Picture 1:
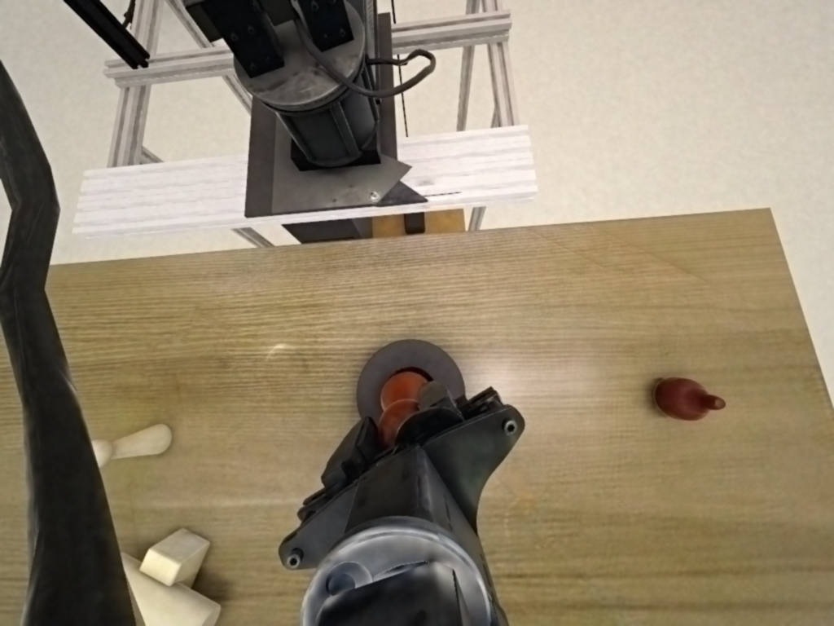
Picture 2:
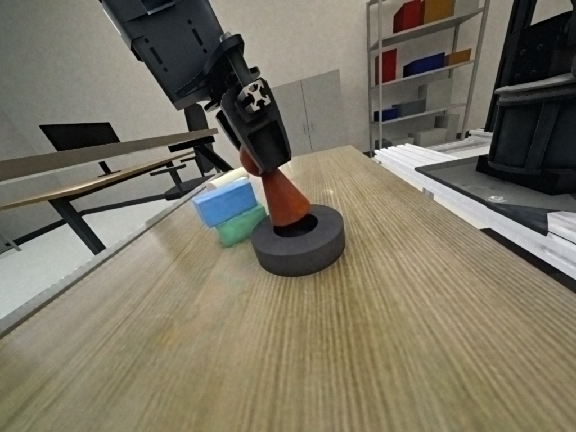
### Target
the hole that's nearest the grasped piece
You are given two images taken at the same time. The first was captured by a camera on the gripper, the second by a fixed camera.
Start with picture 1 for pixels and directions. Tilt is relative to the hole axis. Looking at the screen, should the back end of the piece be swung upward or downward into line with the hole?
upward
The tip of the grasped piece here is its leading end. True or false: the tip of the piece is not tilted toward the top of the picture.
False
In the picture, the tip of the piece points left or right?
left
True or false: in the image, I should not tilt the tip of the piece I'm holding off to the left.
True
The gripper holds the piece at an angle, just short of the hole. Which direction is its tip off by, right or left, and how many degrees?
Left, 6 degrees
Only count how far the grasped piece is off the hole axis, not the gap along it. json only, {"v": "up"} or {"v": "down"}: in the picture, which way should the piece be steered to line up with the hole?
{"v": "up"}
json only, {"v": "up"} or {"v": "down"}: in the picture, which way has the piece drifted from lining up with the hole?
{"v": "down"}
